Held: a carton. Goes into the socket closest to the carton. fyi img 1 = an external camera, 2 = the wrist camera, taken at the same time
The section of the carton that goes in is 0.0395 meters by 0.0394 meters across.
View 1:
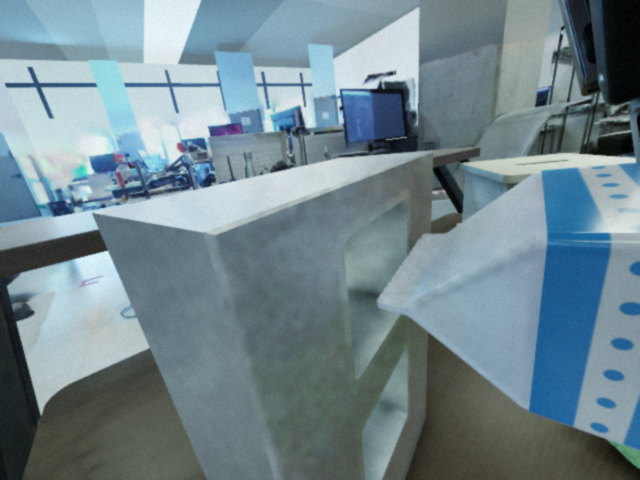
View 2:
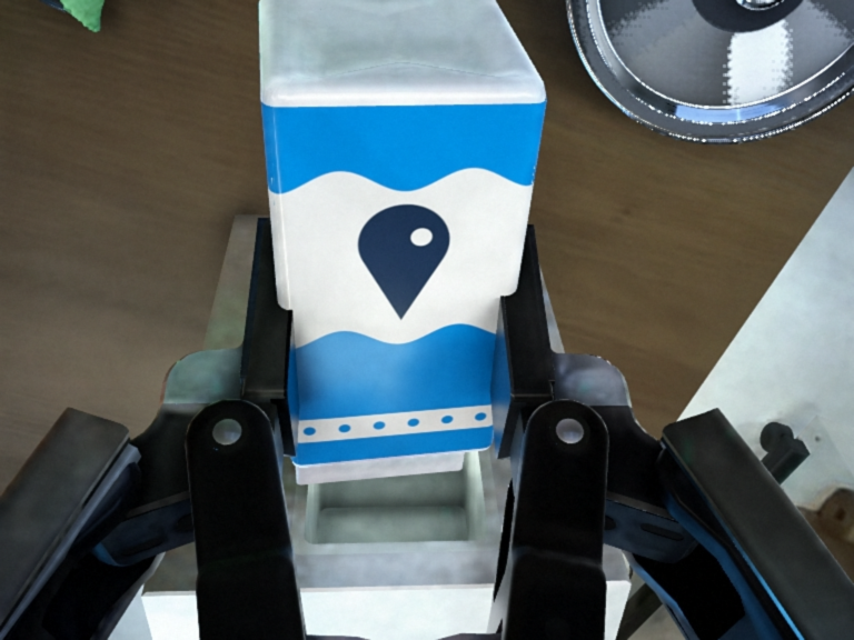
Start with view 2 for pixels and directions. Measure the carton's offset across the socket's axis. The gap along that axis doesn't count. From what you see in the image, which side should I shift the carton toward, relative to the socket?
The right

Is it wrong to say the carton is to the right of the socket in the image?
Yes

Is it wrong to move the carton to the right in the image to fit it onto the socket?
No

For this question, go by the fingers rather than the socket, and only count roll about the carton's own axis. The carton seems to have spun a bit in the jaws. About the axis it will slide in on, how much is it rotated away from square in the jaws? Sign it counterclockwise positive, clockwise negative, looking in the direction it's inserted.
6°

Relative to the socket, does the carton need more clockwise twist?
Yes.

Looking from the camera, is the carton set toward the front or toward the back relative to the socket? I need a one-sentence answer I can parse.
It is set toward the front.

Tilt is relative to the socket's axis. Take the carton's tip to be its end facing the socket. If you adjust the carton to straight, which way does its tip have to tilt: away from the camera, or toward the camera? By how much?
Toward the camera, 4 degrees
